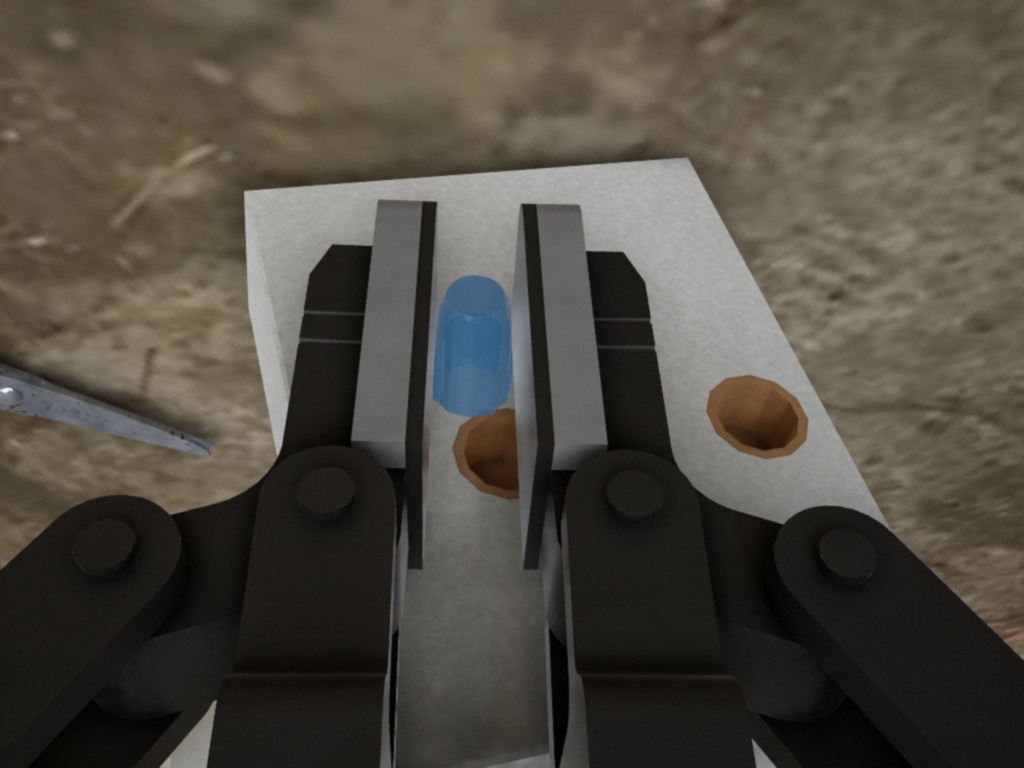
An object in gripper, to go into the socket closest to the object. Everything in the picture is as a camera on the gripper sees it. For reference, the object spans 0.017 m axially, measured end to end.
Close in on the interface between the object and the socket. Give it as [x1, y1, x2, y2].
[270, 250, 570, 550]
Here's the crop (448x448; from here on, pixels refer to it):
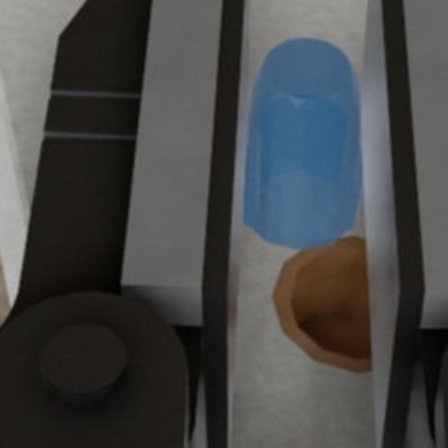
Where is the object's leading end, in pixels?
(299, 204)
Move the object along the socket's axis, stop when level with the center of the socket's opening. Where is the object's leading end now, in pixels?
(290, 249)
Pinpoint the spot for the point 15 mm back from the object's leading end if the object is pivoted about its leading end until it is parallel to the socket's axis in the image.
(320, 91)
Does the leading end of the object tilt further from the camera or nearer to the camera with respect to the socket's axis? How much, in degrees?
nearer, 1°
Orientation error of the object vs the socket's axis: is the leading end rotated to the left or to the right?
right
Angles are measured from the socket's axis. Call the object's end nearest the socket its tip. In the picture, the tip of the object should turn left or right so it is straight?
left
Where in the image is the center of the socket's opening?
(356, 302)
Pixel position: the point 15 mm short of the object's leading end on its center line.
(306, 85)
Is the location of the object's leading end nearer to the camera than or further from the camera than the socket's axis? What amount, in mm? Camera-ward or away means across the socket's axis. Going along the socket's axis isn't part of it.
further, 4.3 mm
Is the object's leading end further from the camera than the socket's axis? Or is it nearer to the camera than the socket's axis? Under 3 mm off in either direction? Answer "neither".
further
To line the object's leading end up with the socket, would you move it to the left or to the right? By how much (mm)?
right, 6.9 mm
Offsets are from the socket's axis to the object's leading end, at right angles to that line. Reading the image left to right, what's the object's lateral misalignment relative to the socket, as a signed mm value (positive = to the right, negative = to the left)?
-6.9 mm
